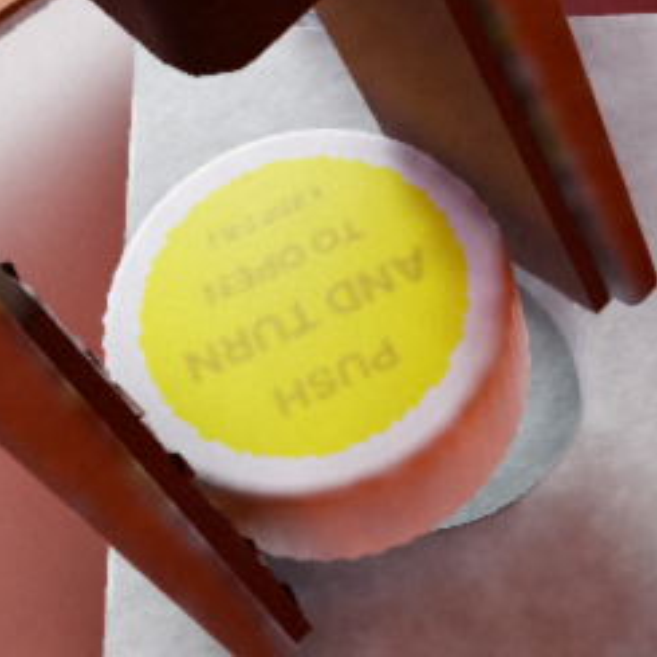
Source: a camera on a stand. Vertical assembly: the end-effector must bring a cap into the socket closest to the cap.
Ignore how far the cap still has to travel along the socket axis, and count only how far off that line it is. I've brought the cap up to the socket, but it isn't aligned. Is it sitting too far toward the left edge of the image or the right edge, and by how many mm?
The left edge, 6.7 mm

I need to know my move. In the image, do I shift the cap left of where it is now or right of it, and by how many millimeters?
Right of it, 6.7 mm

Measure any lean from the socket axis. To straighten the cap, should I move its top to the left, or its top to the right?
Top to the right

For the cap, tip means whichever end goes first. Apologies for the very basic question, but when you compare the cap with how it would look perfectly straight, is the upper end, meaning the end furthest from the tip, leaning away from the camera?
No

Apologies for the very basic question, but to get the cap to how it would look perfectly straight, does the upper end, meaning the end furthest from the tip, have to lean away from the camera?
Yes

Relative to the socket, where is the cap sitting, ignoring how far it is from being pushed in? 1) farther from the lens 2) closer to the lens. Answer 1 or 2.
2

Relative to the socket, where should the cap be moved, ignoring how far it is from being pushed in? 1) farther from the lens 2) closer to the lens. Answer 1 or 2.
1

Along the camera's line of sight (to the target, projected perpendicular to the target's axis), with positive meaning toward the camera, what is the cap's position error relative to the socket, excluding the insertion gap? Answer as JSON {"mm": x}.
{"mm": 10.7}
